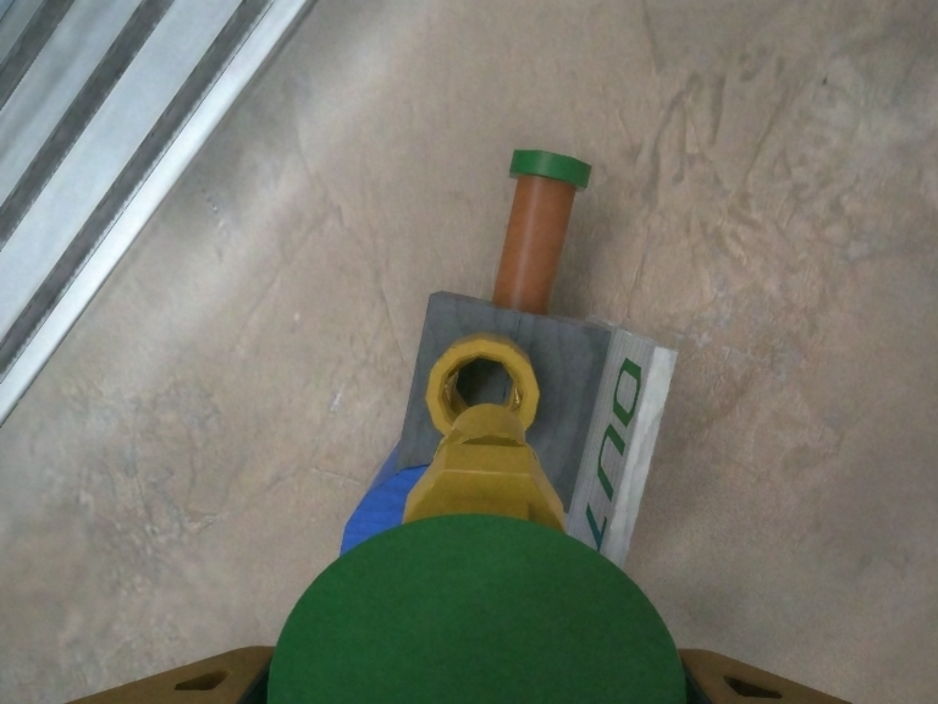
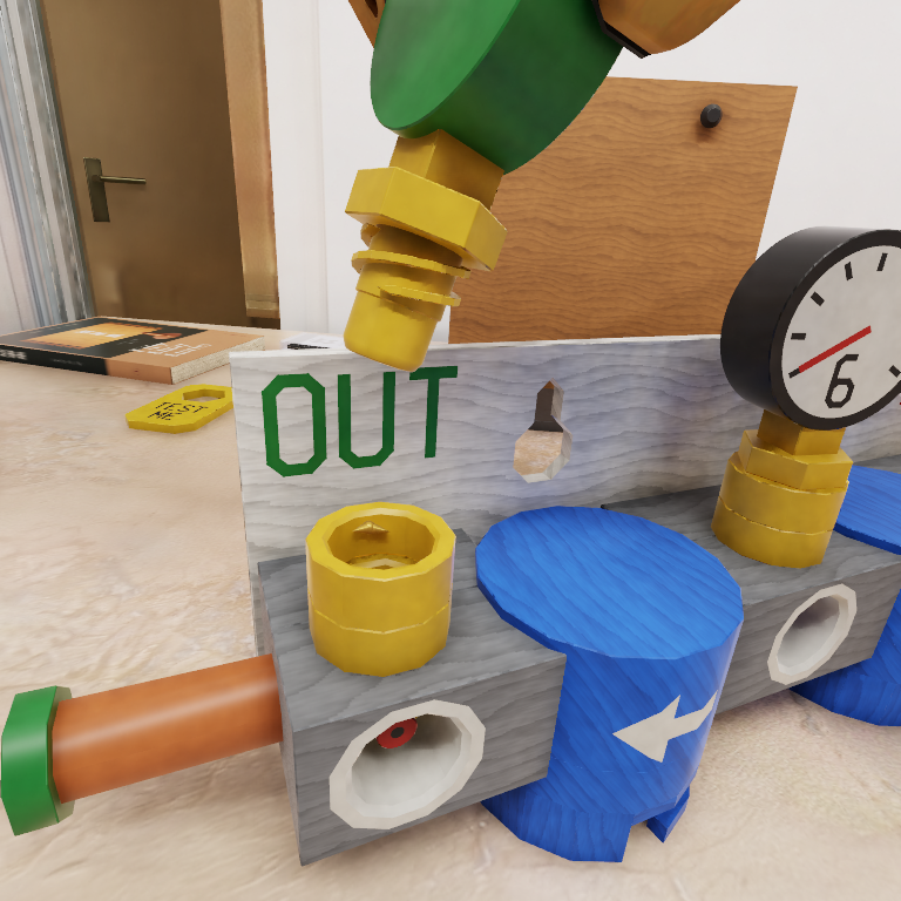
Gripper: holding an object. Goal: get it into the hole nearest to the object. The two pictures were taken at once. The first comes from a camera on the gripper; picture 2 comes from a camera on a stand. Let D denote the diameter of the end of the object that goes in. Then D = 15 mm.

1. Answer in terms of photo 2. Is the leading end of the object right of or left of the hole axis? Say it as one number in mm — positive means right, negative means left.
-1
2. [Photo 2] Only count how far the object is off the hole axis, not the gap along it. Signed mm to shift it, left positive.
-1 mm
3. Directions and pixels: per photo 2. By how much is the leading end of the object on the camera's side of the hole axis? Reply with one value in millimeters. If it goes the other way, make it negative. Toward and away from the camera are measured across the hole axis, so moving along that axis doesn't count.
-2
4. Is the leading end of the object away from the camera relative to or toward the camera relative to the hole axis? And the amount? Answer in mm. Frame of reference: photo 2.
2 mm away
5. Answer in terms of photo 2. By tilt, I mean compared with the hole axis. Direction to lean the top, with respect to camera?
Toward the camera.
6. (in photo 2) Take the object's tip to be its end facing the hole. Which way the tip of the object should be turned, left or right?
It should be turned to the right.
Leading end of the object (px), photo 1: (488, 430)
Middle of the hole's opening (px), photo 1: (482, 396)
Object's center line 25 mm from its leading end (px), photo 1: (484, 513)
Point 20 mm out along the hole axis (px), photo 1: (479, 412)
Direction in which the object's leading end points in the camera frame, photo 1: [0.05, -0.47, 0.88]
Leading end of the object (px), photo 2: (379, 360)
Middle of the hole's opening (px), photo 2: (382, 536)
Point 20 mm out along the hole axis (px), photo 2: (383, 443)
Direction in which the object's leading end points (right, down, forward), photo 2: [-0.35, 0.92, 0.17]
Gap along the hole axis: 35 mm
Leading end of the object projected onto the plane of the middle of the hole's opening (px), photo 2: (378, 530)
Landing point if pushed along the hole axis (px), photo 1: (490, 397)
